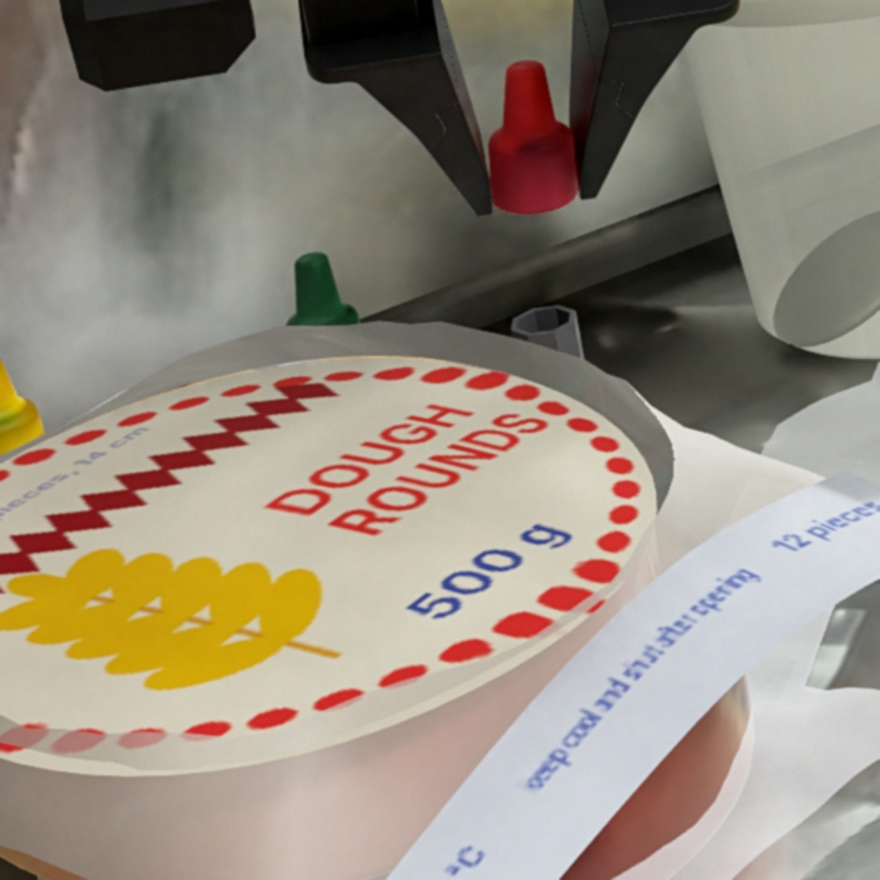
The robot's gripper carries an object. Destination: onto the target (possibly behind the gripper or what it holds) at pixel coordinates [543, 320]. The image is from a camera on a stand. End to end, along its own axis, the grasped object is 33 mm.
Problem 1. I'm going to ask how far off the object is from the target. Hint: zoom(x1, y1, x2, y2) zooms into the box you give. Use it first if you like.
zoom(350, 0, 830, 480)
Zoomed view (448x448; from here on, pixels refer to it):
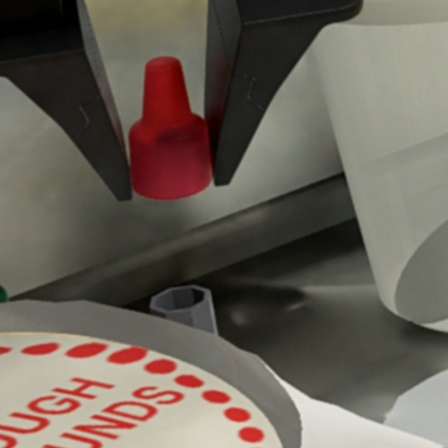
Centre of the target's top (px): (179, 299)
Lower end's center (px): (172, 185)
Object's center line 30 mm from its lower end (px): (159, 74)
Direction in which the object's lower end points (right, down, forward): [0.13, 0.88, 0.45]
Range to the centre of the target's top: 57.9 cm
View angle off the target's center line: 65.7°
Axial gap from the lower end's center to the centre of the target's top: 35 mm
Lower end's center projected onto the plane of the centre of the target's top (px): (194, 307)

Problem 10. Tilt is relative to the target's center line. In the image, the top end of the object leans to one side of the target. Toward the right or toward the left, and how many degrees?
Toward the right, 3.2°

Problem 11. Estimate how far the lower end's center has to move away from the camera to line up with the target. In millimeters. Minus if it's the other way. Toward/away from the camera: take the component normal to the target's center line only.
7

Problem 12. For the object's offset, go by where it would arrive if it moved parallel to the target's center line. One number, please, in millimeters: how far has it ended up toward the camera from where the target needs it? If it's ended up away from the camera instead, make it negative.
+7 mm
